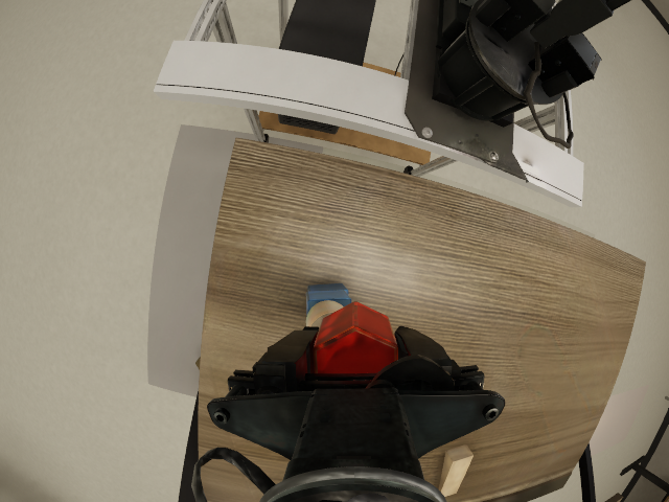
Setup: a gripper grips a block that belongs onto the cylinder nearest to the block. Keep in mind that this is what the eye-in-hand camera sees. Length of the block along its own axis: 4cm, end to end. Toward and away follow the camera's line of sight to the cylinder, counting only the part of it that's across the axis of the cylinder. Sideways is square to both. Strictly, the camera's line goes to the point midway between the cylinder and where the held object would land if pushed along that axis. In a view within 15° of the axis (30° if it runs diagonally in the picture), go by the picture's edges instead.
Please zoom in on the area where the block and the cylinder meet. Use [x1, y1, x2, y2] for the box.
[280, 260, 440, 420]
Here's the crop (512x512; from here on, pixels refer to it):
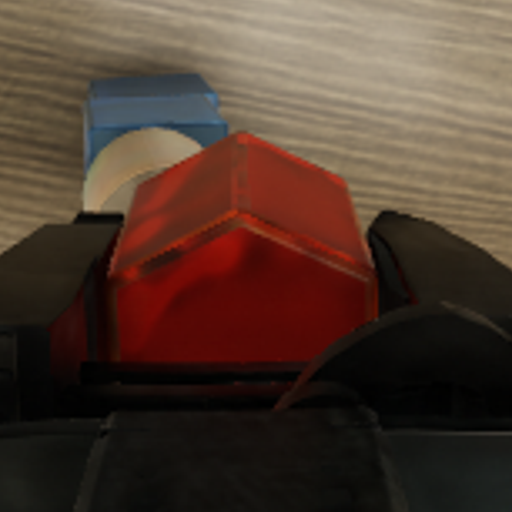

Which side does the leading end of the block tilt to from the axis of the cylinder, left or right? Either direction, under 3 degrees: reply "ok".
right

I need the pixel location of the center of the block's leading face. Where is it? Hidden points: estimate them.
(240, 237)

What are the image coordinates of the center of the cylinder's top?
(170, 242)

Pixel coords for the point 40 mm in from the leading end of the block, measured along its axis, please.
(241, 346)

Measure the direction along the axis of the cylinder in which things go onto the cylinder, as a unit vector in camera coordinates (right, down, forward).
[-0.13, -0.07, 0.99]

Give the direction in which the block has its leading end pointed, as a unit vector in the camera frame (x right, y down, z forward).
[0.06, -0.12, 0.99]

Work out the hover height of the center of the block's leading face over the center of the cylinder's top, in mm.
4.3 mm

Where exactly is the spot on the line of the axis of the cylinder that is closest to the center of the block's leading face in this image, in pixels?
(173, 251)

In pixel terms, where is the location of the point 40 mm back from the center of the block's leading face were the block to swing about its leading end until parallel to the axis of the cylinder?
(297, 331)

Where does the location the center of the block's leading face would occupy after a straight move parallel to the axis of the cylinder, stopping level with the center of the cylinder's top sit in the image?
(236, 229)
